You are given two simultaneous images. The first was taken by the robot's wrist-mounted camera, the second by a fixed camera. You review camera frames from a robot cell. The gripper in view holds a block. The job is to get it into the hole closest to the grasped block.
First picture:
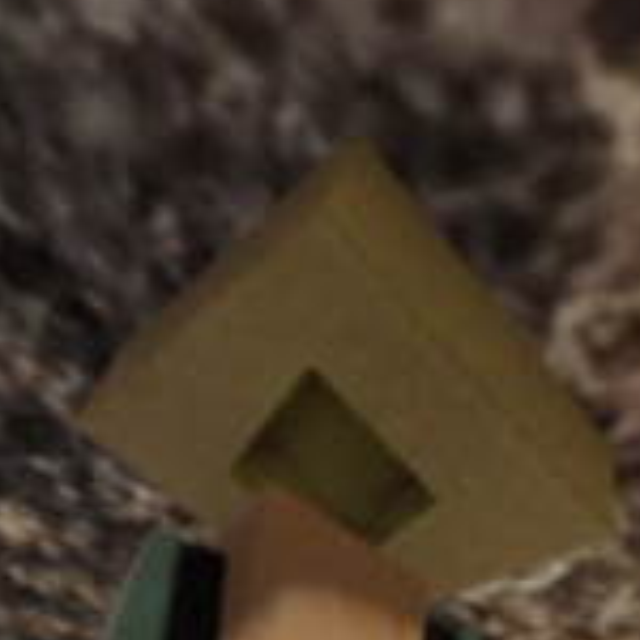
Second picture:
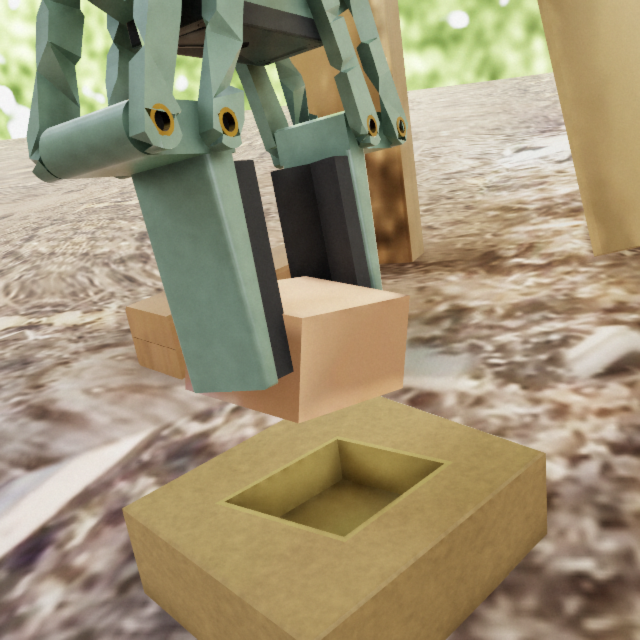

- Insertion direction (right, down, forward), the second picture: [0.13, 0.93, 0.36]
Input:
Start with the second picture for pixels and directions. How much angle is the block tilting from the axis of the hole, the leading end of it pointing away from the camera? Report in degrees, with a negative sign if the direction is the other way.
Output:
-4.4
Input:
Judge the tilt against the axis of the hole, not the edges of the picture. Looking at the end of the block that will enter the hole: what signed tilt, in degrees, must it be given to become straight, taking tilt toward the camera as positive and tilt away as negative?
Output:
-4.4°
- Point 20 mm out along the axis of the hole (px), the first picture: (311, 554)
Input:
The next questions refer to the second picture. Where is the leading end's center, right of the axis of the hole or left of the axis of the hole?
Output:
Left
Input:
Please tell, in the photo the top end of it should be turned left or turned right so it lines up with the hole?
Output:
left
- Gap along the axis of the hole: 29.2 mm
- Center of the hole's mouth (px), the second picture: (335, 482)
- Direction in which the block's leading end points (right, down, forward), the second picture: [-0.04, 0.96, 0.27]
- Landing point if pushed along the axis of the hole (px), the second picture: (310, 481)
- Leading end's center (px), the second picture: (296, 388)
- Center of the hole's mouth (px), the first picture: (332, 482)
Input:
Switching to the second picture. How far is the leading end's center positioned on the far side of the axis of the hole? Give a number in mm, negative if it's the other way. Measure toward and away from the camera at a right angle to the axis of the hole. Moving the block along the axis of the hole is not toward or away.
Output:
2.4
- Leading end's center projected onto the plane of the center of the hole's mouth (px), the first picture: (340, 460)
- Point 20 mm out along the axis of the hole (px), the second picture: (326, 419)
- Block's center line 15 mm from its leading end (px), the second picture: (297, 335)
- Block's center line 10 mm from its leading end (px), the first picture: (301, 622)
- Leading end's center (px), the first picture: (308, 571)
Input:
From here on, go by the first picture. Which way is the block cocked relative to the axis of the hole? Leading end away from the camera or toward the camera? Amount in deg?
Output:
8.3° toward
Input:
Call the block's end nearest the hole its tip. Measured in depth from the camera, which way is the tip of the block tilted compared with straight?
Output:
Toward the camera
